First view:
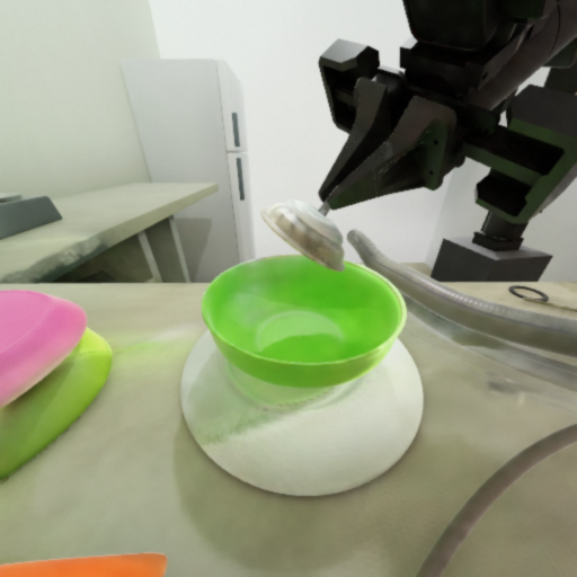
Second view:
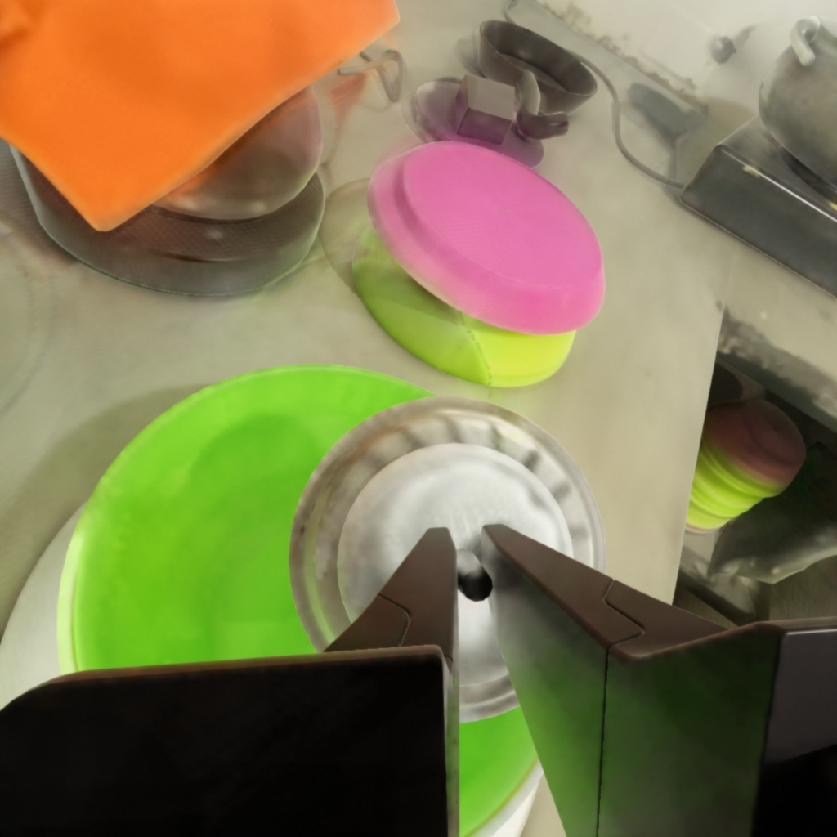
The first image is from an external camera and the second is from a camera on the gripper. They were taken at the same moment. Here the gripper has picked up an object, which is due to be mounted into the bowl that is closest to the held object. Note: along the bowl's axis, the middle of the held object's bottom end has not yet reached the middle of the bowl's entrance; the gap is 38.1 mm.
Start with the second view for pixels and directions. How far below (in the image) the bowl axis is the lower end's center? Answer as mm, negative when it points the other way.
9.4
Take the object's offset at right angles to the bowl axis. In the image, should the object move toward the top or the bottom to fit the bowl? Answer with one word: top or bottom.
top
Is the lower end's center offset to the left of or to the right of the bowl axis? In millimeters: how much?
15.0 mm right
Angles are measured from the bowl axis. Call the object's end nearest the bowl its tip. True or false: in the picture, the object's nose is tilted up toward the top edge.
True
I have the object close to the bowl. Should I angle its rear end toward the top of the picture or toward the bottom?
Top
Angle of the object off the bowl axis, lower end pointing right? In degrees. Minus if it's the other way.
15
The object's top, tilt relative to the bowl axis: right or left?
left
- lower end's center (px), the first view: x=303, y=239
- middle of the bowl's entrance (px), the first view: x=302, y=290
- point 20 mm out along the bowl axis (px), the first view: x=303, y=268
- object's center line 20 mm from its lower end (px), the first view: x=318, y=218
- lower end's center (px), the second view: x=449, y=553
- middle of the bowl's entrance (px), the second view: x=357, y=561
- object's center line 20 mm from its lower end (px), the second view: x=458, y=564
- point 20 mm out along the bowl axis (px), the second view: x=375, y=537
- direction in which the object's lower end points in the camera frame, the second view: [-0.05, 0.12, 0.99]
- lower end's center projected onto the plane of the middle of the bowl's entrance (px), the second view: x=401, y=597
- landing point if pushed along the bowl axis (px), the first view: x=302, y=280
